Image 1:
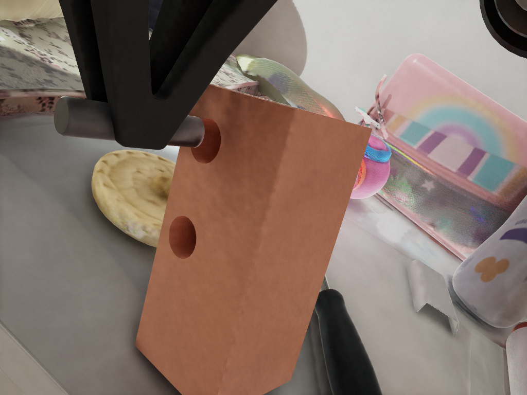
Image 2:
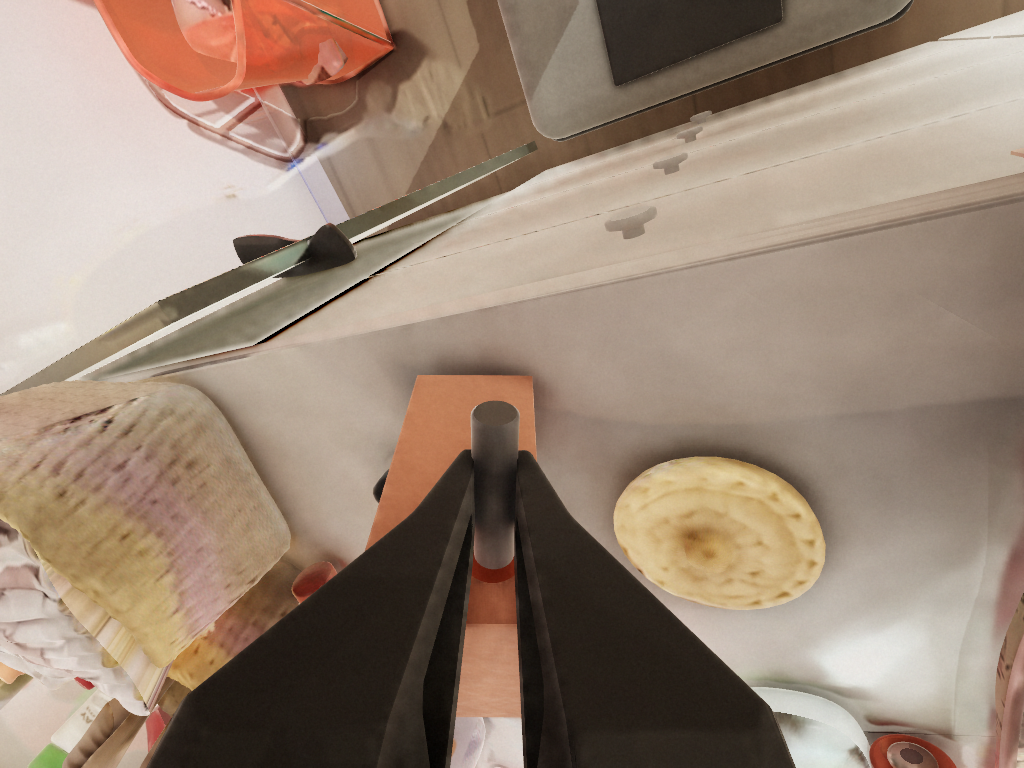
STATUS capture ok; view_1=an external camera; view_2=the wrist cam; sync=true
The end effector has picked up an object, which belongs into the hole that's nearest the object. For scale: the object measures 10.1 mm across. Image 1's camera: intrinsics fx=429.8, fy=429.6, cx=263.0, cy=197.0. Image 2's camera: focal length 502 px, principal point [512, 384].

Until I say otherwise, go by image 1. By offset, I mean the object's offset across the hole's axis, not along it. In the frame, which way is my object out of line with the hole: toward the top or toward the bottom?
top
